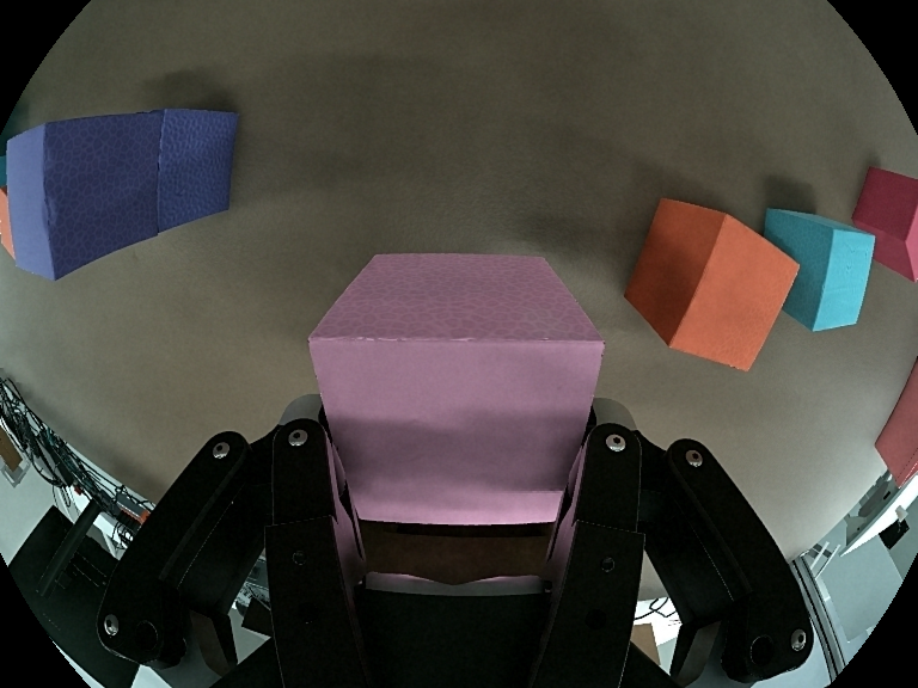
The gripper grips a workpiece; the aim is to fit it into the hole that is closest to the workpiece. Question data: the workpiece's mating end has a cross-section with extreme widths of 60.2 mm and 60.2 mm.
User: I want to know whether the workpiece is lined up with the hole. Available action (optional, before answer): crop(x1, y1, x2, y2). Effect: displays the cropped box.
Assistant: crop(180, 218, 650, 688)
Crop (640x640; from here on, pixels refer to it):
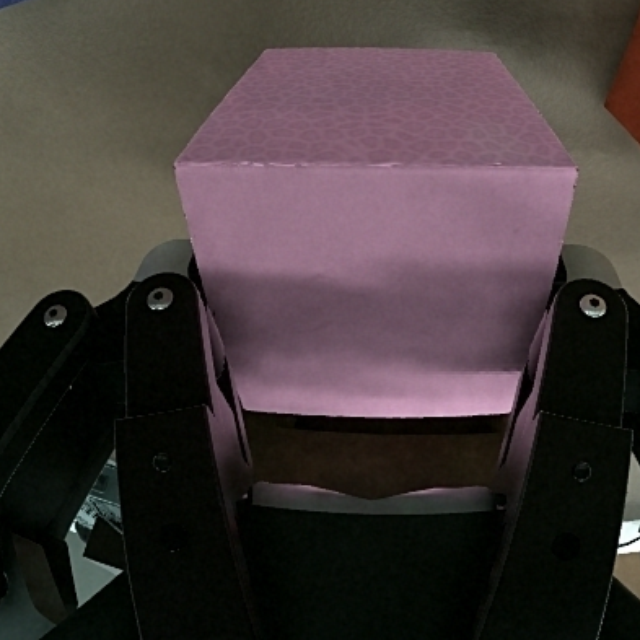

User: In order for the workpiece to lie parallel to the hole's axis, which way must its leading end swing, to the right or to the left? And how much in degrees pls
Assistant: 0.9° right

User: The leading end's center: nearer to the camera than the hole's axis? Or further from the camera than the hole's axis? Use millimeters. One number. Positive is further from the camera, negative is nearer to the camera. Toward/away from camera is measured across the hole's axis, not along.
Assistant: -6

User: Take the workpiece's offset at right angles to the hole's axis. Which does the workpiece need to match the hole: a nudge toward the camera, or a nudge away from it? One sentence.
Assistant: It needs a nudge away from the camera.

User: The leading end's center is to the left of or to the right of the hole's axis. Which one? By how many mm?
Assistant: 5 mm left

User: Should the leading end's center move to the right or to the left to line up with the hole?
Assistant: right

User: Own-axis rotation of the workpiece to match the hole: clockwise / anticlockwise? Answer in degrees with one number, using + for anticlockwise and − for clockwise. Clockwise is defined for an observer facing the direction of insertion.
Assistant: -2.0

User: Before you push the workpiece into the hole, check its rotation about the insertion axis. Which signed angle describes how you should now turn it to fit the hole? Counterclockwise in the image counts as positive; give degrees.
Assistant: -2.0°

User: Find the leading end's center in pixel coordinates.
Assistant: (378, 322)

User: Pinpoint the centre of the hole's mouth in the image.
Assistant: (396, 345)

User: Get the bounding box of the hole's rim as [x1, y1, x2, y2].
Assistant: [274, 274, 512, 432]

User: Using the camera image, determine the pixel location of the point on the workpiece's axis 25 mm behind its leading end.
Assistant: (379, 249)

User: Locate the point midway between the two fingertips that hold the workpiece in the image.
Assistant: (379, 184)

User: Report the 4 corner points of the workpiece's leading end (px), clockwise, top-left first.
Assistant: (284, 247), (475, 250), (511, 416), (243, 412)

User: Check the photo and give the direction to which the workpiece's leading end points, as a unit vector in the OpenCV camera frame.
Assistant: [-0.01, 0.86, 0.51]

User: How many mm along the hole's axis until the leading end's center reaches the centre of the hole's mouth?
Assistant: 17 mm

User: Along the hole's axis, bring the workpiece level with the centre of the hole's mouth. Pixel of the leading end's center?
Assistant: (379, 361)
